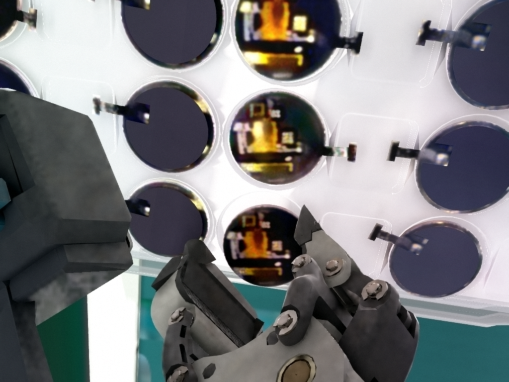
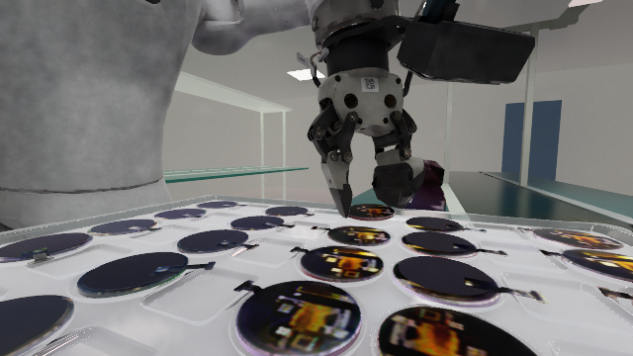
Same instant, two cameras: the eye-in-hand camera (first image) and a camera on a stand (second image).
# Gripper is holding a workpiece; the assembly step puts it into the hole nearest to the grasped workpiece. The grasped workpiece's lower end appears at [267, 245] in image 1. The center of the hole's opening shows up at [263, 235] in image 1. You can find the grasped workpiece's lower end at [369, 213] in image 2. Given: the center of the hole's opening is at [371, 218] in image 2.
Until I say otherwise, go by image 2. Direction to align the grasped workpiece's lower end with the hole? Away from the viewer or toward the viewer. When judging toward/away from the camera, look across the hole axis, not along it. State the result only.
toward
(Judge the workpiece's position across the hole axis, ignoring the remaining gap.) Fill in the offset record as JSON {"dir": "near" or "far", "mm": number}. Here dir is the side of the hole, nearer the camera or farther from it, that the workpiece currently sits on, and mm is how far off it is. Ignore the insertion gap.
{"dir": "far", "mm": 4}
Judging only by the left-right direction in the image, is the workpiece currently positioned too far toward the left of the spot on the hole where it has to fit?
Yes
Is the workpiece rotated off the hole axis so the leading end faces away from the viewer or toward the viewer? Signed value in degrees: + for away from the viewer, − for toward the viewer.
5
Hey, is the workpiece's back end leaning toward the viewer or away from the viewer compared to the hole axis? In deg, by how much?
5 degrees toward
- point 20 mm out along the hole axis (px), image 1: [260, 255]
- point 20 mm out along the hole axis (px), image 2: [371, 197]
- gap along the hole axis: 4 mm
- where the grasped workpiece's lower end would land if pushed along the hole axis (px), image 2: [369, 217]
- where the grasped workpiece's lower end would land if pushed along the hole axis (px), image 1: [267, 241]
